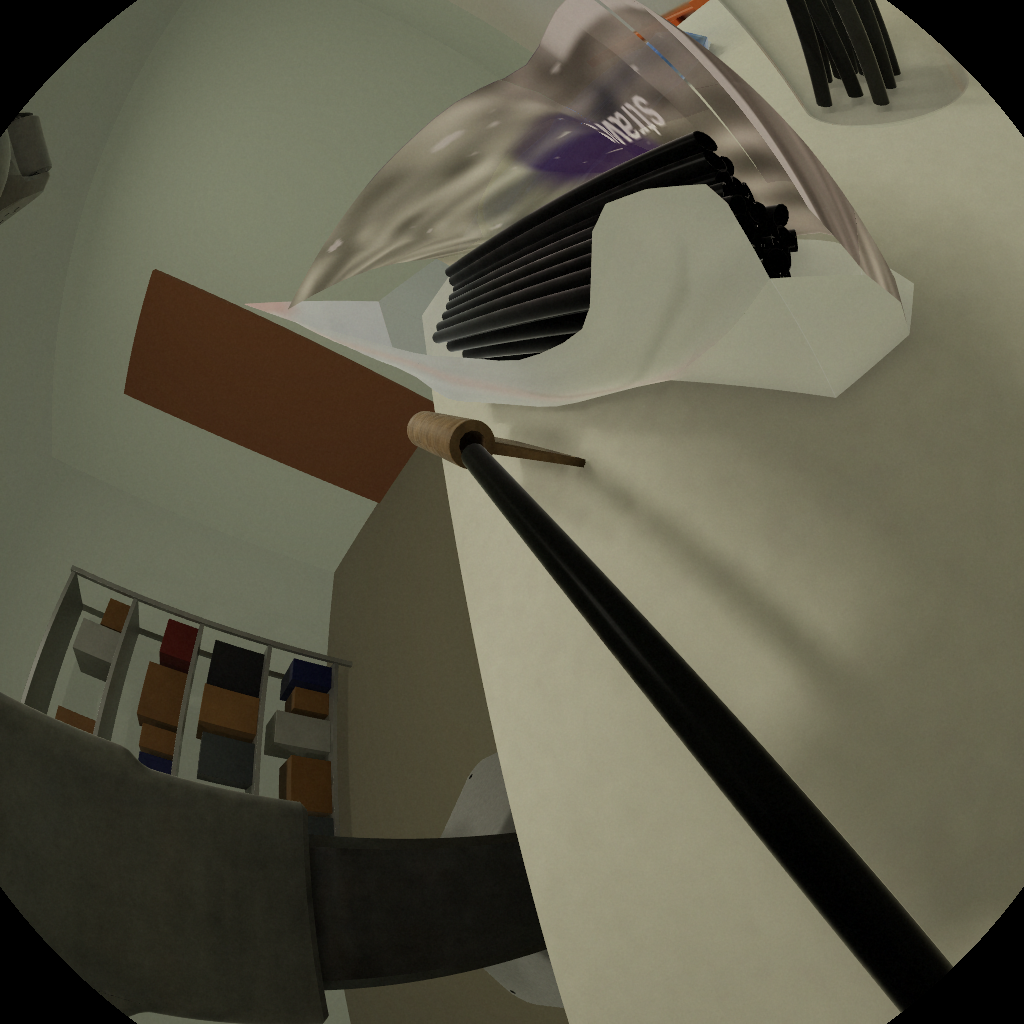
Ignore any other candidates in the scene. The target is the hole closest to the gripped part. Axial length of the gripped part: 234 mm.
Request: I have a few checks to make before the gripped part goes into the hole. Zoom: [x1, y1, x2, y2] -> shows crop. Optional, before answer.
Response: [430, 410, 540, 520]
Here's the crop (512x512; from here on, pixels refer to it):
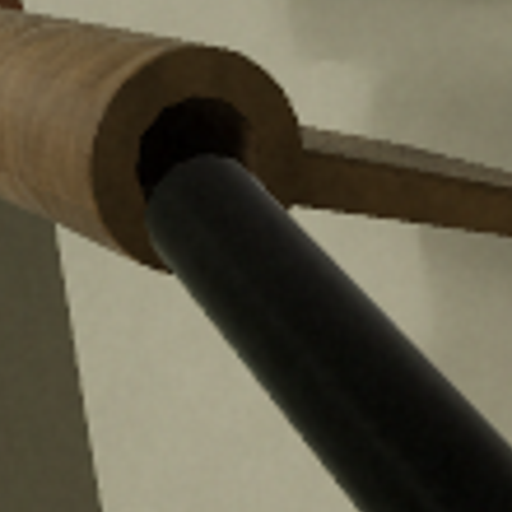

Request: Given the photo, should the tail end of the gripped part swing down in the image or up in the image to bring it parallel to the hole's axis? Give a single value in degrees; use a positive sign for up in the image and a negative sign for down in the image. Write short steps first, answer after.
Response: Leading end at (203, 212)
30 mm back along its center line: (361, 394)
If it were straight, that would be at (401, 288)
The difference has a component of 113.1 px down in the image
At about 17.1 px/mm, that's 113.1 / 17.1 = 6.6 mm
Its tail end leans asin(6.6 / 30) = 13° that way, so its leading end points up in the image
Final answer: 13

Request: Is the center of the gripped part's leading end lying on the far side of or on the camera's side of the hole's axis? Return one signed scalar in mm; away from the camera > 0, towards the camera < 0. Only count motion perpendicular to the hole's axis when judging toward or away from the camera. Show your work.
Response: Leading end at (203, 212), hole at (199, 162)
Gap along the axis ≈ 8.0 mm
Pushed straight in, it lands at (163, 196)
Its miss has a component of 22.2 px towards the camera
Scale that way ≈ 12.26 px/mm
Offset = 22.2 / 12.26 = 1.8 mm
Final answer: -1.8

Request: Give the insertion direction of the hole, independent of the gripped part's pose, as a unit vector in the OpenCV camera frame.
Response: [-0.46, -0.26, 0.85]

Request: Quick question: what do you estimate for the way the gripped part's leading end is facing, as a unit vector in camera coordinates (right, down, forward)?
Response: [-0.38, -0.46, 0.80]

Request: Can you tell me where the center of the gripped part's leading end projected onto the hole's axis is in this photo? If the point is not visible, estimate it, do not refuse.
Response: (241, 176)
